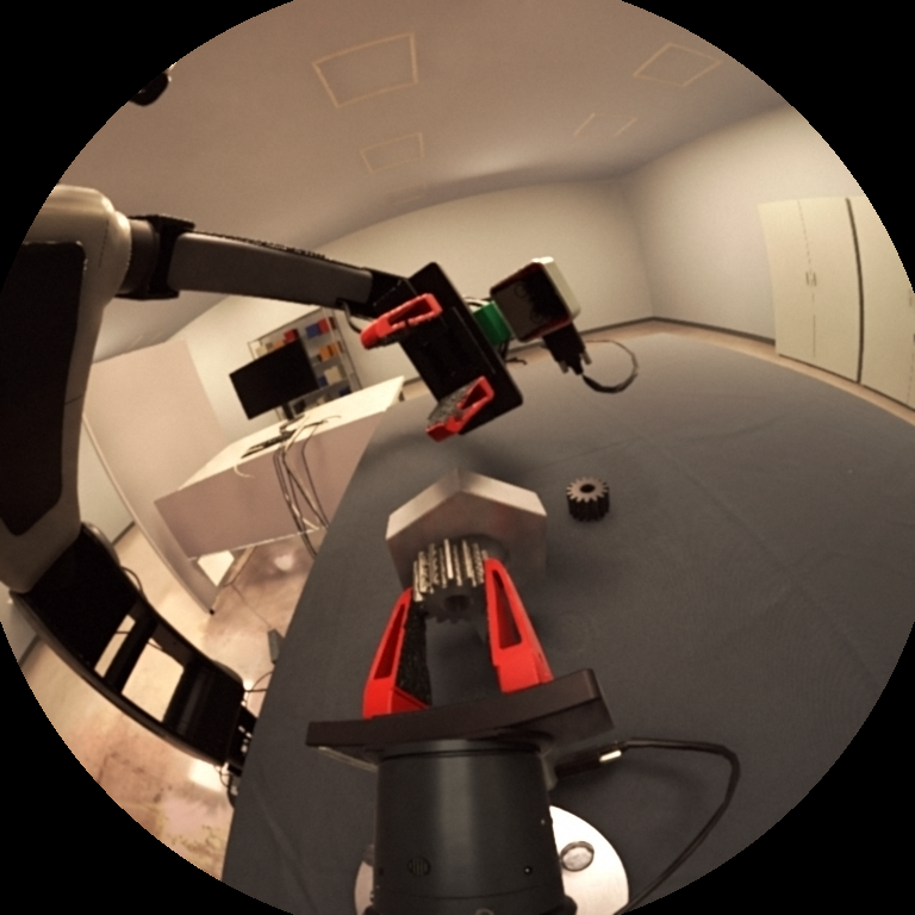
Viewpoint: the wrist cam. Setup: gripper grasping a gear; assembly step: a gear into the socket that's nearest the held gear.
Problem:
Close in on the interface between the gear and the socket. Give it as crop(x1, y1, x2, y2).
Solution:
crop(370, 460, 560, 650)
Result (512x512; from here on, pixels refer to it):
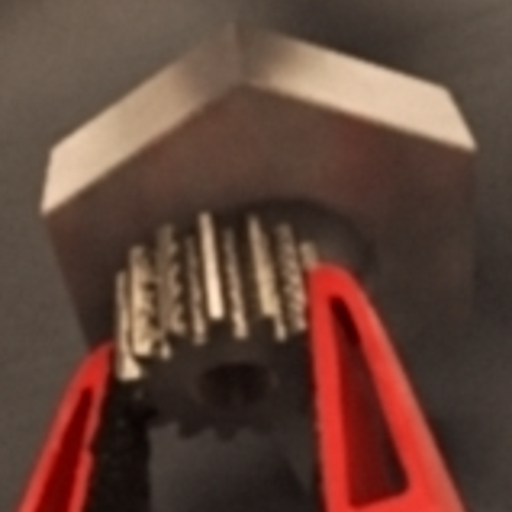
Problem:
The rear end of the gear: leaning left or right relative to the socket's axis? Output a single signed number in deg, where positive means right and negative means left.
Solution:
2
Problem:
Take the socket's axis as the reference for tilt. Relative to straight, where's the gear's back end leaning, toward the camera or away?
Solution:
It's leaning away from the camera.
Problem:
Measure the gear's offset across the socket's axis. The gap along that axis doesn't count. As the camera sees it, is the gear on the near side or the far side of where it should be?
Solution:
the near side
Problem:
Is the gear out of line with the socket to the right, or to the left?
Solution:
left
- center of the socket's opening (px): (273, 278)
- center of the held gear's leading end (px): (220, 282)
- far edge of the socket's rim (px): (280, 348)
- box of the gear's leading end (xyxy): [116, 210, 324, 343]
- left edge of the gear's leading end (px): (116, 294)
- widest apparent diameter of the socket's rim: 212 px
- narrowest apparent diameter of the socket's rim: 151 px
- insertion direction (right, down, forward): [-0.07, -0.42, 0.90]
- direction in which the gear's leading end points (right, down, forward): [-0.10, -0.52, 0.85]
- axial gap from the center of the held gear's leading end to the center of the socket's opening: 4.1 mm
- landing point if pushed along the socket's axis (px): (219, 269)
